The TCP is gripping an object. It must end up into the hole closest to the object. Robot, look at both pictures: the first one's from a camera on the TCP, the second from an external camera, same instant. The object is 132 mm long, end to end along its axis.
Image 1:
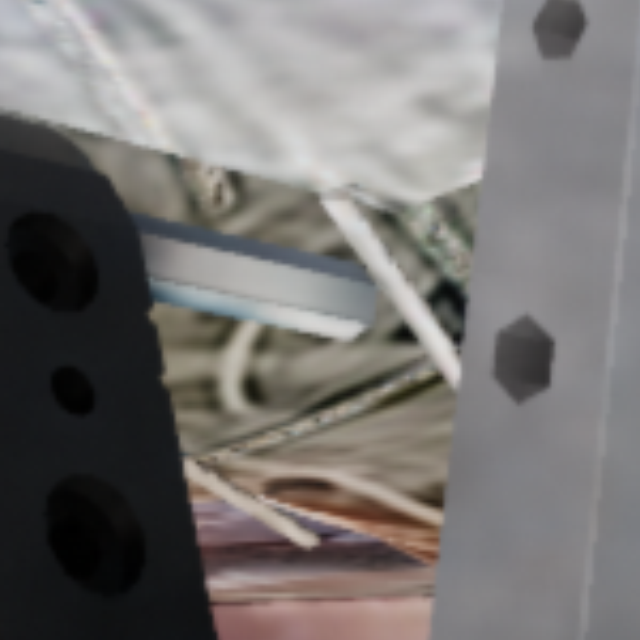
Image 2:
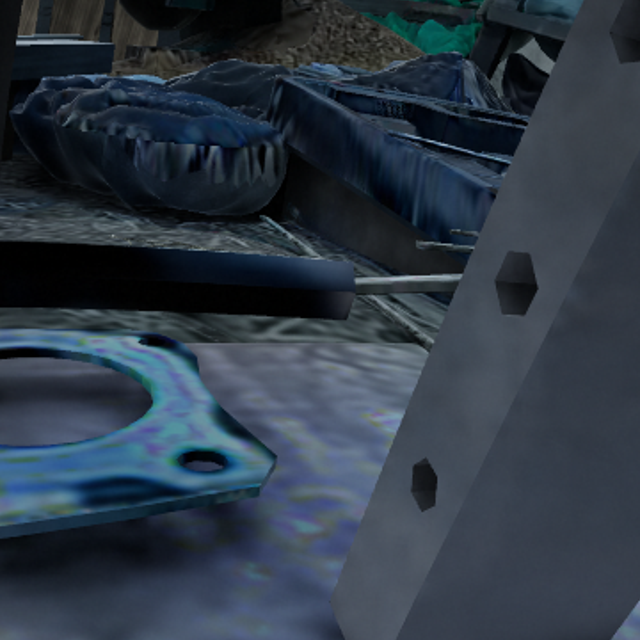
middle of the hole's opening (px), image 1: (522, 358)
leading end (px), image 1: (352, 301)
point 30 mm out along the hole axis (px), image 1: (226, 300)
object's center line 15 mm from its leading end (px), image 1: (202, 269)
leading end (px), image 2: (343, 290)
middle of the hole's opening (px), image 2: (515, 284)
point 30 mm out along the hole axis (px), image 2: (218, 266)
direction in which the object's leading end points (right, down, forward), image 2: [0.85, -0.02, 0.53]
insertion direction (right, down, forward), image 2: [0.83, -0.05, 0.56]
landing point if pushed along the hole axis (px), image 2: (509, 299)
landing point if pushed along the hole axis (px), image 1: (524, 336)

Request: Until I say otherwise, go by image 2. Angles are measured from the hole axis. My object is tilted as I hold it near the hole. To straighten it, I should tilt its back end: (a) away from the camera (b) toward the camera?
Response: b

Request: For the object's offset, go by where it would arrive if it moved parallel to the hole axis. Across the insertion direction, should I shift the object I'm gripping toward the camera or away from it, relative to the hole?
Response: I should shift it toward the camera.

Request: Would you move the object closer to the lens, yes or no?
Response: Yes

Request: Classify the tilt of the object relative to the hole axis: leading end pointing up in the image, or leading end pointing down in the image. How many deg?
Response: down, 1°

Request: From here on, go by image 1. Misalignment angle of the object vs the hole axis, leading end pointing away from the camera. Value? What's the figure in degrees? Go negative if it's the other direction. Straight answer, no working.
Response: 3

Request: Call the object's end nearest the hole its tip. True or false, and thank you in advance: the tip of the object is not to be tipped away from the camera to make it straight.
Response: True

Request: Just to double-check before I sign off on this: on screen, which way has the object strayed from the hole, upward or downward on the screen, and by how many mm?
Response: Upward, 2 mm

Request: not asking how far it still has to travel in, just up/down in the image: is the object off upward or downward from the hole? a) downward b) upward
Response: b
